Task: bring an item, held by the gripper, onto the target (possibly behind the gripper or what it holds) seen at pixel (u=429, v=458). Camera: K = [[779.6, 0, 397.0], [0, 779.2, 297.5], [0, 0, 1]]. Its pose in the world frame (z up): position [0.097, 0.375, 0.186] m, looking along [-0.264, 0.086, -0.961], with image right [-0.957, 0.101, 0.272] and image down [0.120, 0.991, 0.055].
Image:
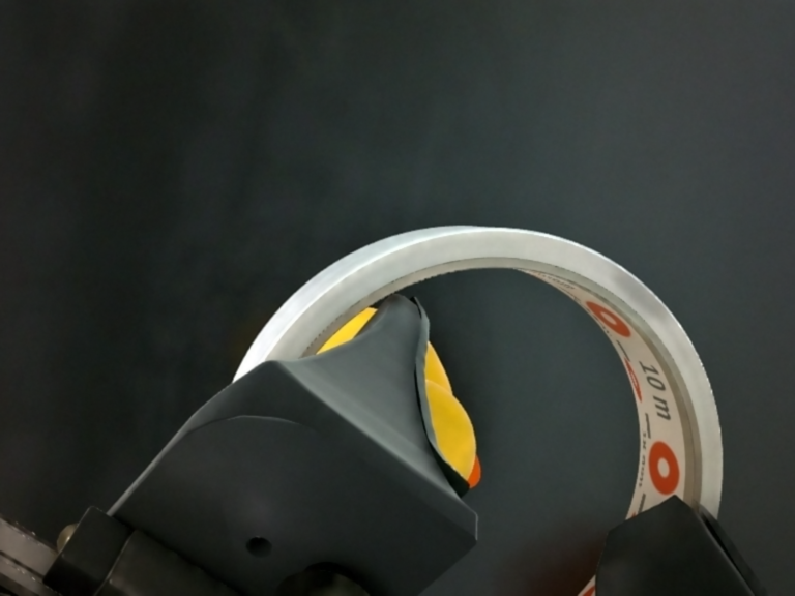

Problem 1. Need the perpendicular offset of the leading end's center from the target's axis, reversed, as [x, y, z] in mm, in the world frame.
[3.5, -0.3, 0.0]
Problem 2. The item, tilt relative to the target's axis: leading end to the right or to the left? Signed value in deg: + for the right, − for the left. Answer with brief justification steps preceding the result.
Leading end at (457, 465)
10 mm back along its center line: (474, 483)
If it were straight, that would be at (476, 480)
The difference has a component of 2.2 px to the left
At about 5.34 px/mm, that's 2.2 / 5.34 = 0.4 mm
Its rear end leans asin(0.4 / 10) = 2° that way, so its leading end points to the right
Answer: 2
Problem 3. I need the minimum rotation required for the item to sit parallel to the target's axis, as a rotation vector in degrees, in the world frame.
[3, -3, 0]
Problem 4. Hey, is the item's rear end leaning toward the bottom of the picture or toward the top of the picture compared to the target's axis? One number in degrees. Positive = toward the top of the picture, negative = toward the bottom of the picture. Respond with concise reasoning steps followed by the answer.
Leading end at (457, 465)
10 mm back along its center line: (474, 483)
If it were straight, that would be at (476, 480)
The difference has a component of 2.9 px toward the bottom of the picture
At about 5.6 px/mm, that's 2.9 / 5.6 = 0.5 mm
Its rear end leans asin(0.5 / 10) = 3° that way, so its leading end points toward the top of the picture
Answer: -3
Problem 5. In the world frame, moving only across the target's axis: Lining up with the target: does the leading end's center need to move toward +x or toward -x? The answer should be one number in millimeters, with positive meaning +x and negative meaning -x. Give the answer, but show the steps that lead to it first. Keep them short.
Move to the right ≈ -3.5 mm, along [-0.99, 0.11, 0.00]
Move toward the bottom of the picture ≈ 0.0 mm, along [0.11, 0.99, 0.00]
x: -3.5 × -0.99 + 0.0 × 0.11 = 3.5 mm
Answer: 3.5
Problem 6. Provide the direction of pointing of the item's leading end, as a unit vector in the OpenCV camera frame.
[-0.23, -0.11, 0.97]
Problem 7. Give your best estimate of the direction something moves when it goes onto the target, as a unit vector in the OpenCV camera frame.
[-0.27, -0.06, 0.96]
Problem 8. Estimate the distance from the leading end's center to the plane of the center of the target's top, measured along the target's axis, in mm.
6.2
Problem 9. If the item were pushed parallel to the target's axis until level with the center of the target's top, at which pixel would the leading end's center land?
(446, 456)
